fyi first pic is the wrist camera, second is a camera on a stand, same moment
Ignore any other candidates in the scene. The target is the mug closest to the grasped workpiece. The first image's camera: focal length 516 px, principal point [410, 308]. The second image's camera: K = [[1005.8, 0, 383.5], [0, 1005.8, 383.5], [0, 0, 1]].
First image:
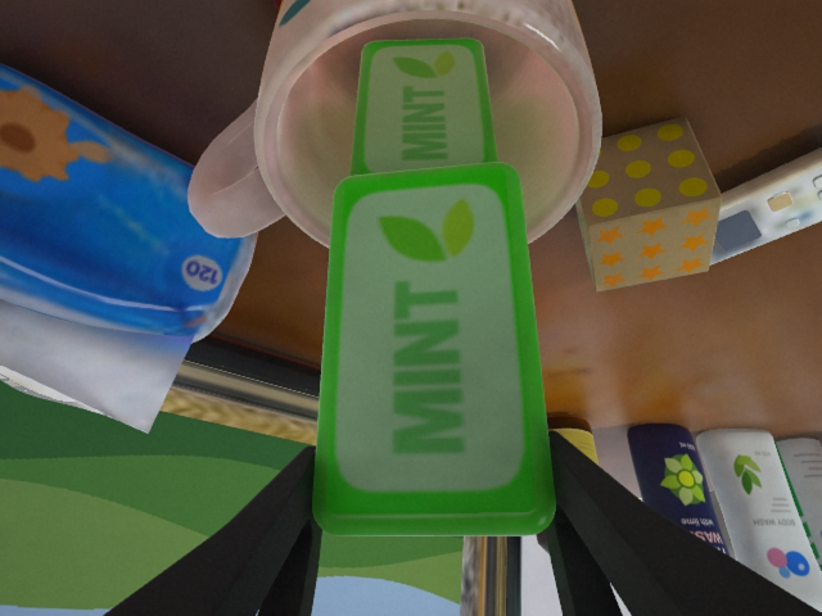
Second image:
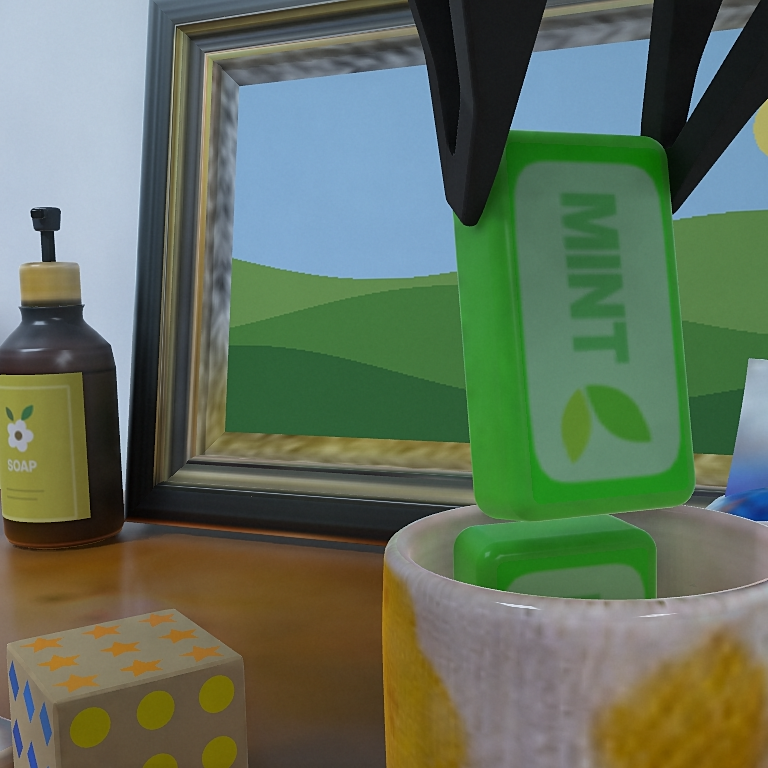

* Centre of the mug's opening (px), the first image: [426, 173]
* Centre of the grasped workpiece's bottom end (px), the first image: [428, 189]
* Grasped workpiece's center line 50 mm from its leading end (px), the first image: [431, 367]
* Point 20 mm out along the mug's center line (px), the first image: [427, 227]
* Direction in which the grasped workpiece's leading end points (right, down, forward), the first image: [0.00, -0.92, 0.40]
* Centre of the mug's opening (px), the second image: [588, 539]
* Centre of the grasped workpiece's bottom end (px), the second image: [586, 513]
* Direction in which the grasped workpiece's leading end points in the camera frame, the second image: [0.07, 1.00, -0.06]
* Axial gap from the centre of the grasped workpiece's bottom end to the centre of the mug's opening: 6.3 mm
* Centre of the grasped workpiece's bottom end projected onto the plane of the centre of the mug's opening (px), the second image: [586, 539]
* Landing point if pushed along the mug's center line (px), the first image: [428, 173]
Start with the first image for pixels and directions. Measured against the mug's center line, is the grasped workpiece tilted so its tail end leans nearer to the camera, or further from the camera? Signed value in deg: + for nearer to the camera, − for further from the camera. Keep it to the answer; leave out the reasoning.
-10
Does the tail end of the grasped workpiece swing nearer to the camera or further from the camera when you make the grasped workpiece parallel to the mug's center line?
Nearer
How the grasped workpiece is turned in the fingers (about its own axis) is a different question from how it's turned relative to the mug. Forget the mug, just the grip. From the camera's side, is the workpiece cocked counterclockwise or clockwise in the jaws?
counterclockwise
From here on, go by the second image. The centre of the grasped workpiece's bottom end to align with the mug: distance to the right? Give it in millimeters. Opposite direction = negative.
0.4
